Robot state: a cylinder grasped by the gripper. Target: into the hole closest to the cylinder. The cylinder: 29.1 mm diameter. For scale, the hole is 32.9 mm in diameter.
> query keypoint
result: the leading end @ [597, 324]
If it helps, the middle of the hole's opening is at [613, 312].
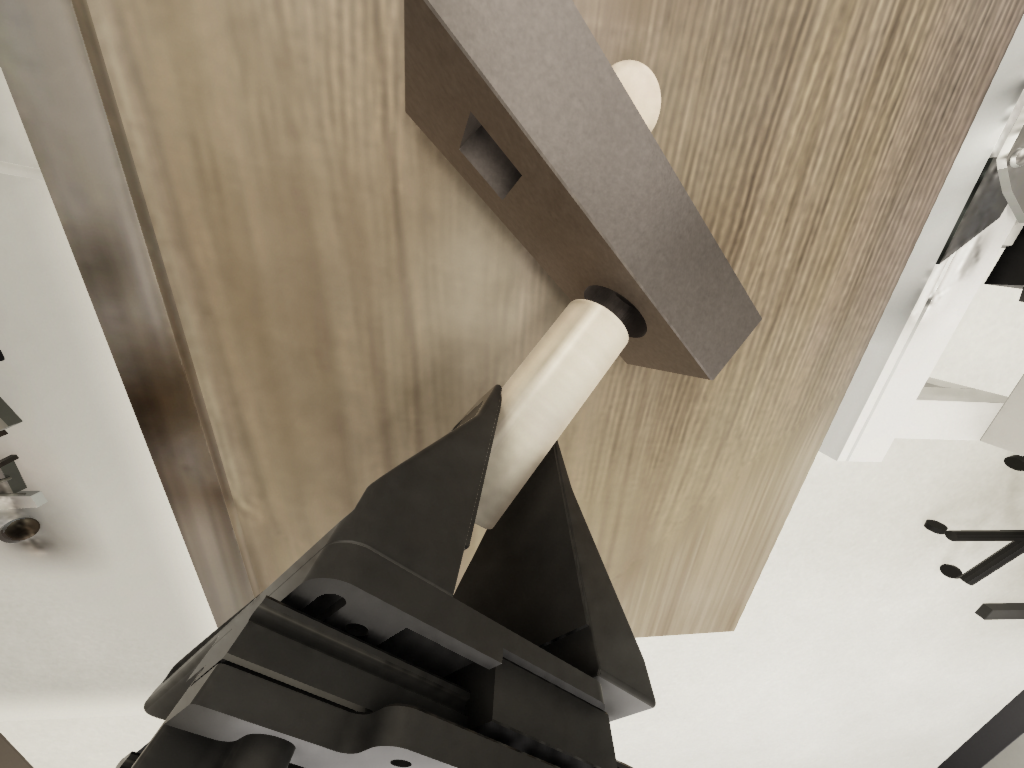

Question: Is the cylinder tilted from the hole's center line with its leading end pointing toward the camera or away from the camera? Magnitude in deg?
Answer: Away, 7°
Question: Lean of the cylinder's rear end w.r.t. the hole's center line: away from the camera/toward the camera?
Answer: Toward
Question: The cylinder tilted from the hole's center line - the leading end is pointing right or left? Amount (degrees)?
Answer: Left, 3°
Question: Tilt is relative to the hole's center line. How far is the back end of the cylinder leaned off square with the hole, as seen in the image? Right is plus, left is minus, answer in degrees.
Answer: 3°
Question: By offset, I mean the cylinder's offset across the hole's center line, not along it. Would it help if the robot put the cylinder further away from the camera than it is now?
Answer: Yes
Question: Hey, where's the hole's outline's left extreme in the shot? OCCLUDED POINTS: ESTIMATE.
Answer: [584, 289]
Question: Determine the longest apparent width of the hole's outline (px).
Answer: 75 px
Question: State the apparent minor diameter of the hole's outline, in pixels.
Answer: 33 px
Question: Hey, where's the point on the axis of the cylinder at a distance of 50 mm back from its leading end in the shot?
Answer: [525, 418]
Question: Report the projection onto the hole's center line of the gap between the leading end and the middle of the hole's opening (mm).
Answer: 12 mm
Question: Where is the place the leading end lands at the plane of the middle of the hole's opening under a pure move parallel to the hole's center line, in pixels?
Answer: [614, 303]
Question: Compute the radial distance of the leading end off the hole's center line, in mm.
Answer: 7 mm
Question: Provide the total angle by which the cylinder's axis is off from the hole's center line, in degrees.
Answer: 7°
